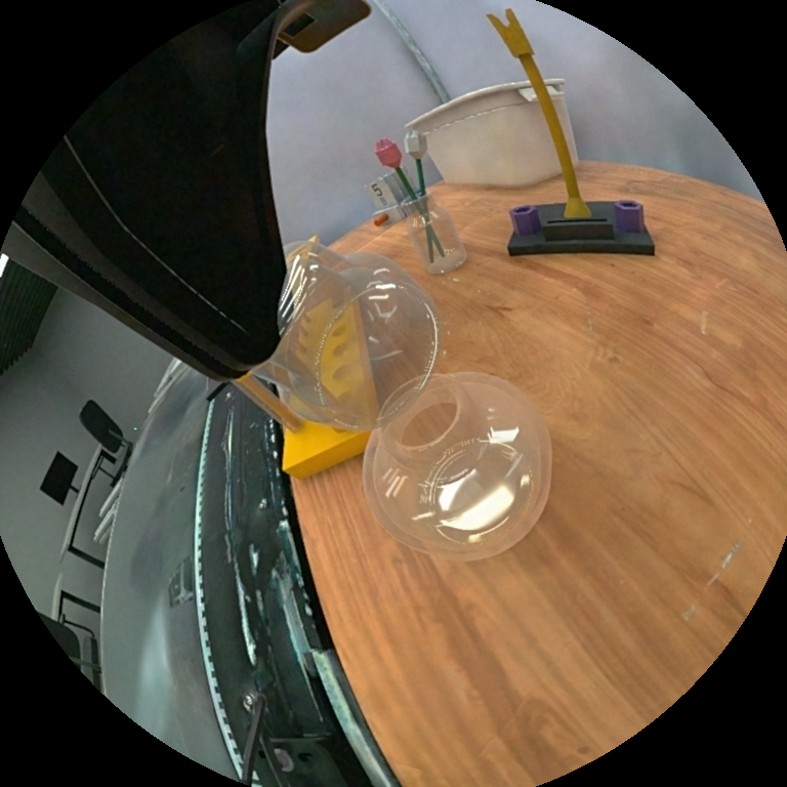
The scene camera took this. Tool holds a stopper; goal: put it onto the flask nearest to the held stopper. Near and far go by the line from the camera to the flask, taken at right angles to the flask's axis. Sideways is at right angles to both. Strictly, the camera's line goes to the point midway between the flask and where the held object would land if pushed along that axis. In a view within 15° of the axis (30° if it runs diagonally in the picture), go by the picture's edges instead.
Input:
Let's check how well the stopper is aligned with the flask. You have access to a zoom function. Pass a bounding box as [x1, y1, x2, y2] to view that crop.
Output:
[240, 200, 550, 510]
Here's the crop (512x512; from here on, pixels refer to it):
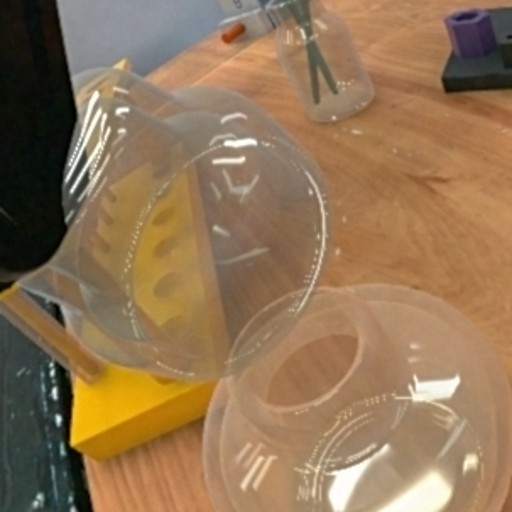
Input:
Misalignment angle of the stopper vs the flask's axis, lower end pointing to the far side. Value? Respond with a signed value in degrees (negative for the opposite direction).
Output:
+17.2
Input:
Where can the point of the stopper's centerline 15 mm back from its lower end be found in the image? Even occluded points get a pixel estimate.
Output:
[137, 209]
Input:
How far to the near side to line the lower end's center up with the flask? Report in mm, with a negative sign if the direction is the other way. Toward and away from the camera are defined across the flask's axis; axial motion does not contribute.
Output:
+1
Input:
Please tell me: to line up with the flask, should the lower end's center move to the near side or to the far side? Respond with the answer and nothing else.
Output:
Near side
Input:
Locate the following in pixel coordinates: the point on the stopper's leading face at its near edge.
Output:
[293, 335]
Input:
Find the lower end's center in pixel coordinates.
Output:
[212, 247]
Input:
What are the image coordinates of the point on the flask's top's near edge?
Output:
[336, 401]
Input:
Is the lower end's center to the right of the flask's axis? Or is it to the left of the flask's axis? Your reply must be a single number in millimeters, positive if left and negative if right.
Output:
+1
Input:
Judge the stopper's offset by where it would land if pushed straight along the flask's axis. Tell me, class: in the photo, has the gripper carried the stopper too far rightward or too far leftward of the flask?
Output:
It has carried it too far leftward.
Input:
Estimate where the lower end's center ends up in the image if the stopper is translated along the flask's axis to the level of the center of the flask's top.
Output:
[287, 348]
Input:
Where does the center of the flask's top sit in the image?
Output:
[295, 346]
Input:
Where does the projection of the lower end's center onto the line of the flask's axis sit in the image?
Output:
[222, 244]
